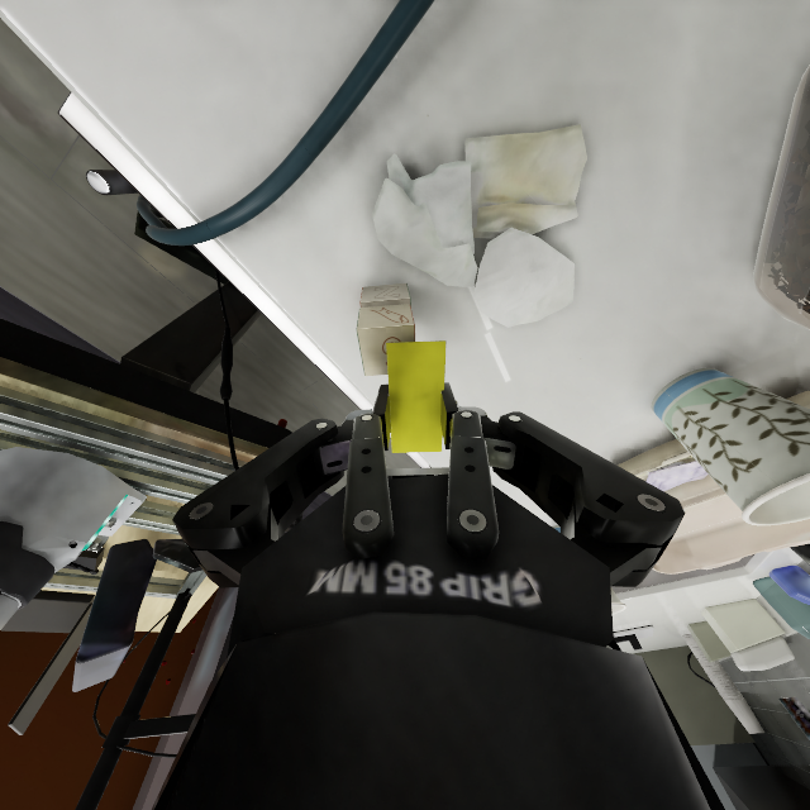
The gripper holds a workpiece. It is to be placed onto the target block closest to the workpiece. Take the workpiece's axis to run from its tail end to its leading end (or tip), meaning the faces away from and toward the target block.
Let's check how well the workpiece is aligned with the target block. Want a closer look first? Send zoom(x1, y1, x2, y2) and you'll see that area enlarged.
zoom(330, 270, 510, 450)
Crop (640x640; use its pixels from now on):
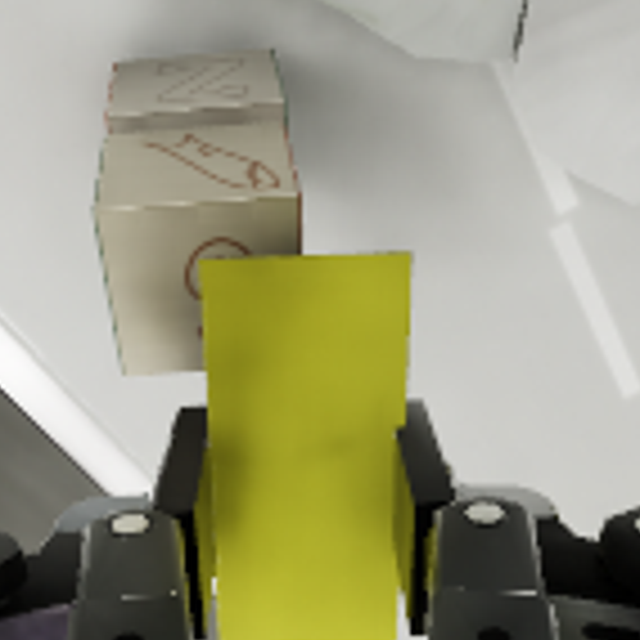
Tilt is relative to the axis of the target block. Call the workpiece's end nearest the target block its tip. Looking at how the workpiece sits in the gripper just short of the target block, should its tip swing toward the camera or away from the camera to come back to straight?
Its tip should swing 6° away from the camera.
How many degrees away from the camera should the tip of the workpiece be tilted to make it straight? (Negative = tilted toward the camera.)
6°
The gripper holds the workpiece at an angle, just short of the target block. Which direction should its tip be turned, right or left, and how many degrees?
Left, 4 degrees
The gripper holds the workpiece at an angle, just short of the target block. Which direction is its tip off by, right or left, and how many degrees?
Right, 4 degrees
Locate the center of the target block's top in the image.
(206, 292)
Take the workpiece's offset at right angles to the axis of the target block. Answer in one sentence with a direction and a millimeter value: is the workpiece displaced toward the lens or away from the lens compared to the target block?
It is displaced 20.1 mm away from the lens.
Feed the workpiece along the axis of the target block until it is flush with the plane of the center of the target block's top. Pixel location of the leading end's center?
(300, 387)
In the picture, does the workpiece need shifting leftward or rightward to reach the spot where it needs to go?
It needs shifting leftward.
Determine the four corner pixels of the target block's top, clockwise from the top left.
(89, 209), (303, 192), (308, 364), (120, 379)
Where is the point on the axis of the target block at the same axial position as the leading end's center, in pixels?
(207, 315)
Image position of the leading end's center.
(304, 412)
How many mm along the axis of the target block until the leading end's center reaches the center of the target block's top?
6.9 mm
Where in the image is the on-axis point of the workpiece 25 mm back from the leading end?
(311, 529)
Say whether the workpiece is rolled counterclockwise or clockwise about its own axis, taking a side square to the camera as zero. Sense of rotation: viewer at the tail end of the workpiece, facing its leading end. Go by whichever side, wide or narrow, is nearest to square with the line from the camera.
clockwise
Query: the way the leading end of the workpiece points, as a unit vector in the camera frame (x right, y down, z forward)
[-0.01, -0.74, 0.68]
